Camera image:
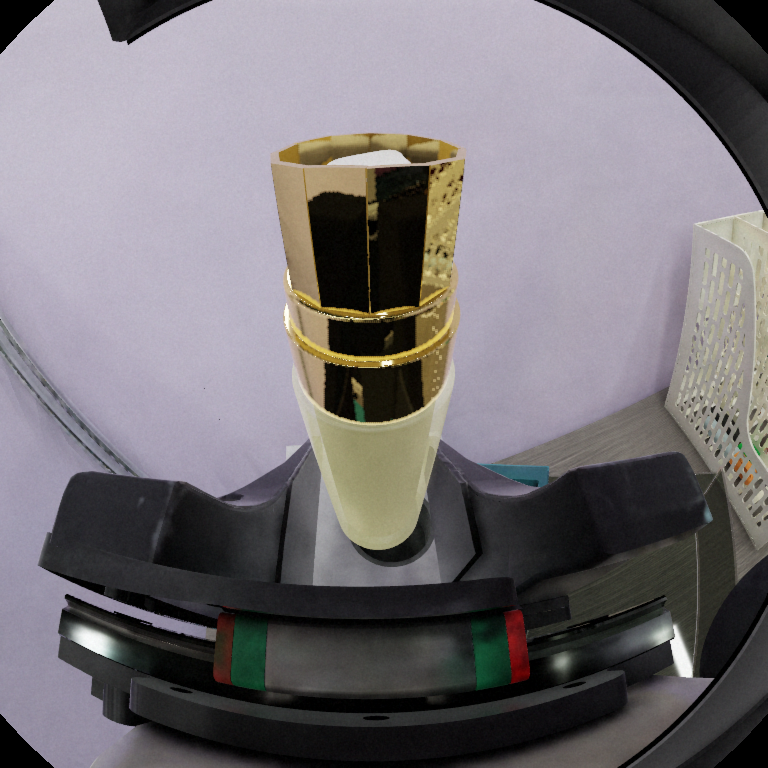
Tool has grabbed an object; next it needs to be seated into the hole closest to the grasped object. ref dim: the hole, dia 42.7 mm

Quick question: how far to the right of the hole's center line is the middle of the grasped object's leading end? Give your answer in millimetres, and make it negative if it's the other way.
-7.1
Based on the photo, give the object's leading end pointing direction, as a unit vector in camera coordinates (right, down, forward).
[0.00, 0.65, 0.76]
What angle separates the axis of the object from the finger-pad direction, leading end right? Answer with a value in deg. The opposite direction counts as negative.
0.0
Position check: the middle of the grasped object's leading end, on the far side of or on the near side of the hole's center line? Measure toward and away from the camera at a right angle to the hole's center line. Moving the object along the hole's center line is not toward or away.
Far side
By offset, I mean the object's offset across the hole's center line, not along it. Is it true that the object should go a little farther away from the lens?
No
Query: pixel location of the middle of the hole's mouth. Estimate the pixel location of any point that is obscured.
[391, 524]
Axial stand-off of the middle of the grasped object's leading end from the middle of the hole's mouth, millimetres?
9.1 mm
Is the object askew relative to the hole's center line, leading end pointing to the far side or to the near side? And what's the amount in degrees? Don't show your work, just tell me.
0.7° to the far side
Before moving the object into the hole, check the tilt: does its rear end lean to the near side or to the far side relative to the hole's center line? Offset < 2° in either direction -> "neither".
neither
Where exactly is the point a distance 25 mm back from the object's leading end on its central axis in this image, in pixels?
[377, 494]
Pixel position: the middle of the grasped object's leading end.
[378, 512]
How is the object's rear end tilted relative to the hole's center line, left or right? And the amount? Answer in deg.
0.8° right
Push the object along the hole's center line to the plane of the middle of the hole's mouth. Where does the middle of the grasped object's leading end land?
[378, 517]
